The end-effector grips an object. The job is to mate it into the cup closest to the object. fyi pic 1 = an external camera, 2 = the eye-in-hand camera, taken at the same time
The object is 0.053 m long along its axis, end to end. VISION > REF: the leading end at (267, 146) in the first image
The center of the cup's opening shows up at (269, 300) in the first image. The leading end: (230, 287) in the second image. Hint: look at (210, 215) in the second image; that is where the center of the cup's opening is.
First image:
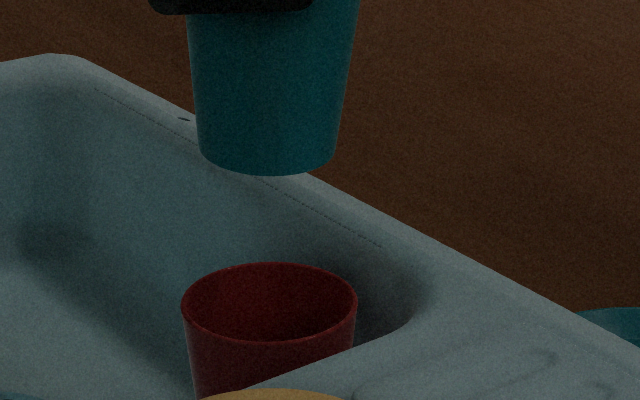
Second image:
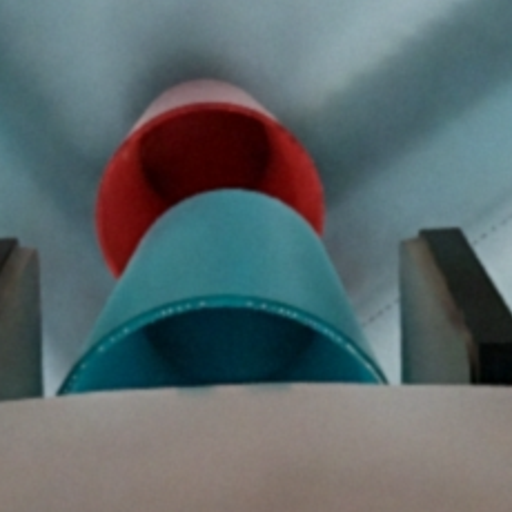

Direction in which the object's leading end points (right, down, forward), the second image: [-0.02, -0.13, 0.99]
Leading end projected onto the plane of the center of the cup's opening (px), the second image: (221, 216)

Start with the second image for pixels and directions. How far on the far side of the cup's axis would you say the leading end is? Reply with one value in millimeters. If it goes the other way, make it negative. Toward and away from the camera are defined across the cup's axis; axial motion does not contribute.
0.4
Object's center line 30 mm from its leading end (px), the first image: (271, 21)
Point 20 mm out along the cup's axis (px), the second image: (214, 249)

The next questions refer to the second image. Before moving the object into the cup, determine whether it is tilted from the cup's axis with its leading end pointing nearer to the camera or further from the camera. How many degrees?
Nearer, 3°
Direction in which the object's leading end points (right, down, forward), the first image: [-0.05, 0.89, 0.45]
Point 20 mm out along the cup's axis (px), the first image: (267, 223)
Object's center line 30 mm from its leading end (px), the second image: (228, 378)

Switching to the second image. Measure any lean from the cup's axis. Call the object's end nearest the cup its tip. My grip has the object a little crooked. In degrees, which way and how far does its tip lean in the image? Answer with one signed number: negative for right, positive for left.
-3°
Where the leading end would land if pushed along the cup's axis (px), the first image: (270, 296)
